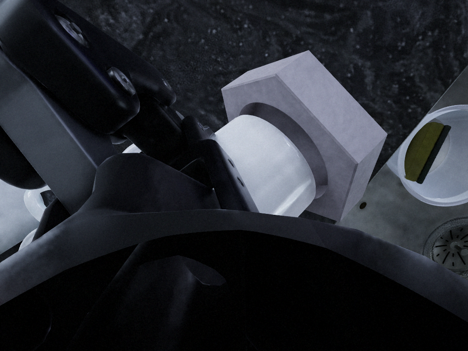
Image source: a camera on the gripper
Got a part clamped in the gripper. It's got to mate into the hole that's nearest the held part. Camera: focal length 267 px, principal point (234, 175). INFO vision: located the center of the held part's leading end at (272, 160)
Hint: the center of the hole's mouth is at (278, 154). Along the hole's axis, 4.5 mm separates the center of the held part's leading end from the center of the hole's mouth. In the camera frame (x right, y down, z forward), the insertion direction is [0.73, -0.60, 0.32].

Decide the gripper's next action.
Tilt the part's rear end 3° toward the viewer, pivoting on its leading end. Move the part 1.7 mm toward the viewer. Then guide it straight in.
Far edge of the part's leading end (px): (257, 172)
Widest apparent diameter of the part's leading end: 111 px
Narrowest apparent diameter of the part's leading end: 47 px
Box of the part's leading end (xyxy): [235, 113, 317, 201]
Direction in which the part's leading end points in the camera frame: [0.73, -0.62, 0.28]
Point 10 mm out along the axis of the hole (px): (266, 164)
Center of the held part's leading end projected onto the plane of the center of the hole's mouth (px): (277, 155)
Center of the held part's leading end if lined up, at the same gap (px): (273, 158)
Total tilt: 3°
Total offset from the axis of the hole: 1.8 mm
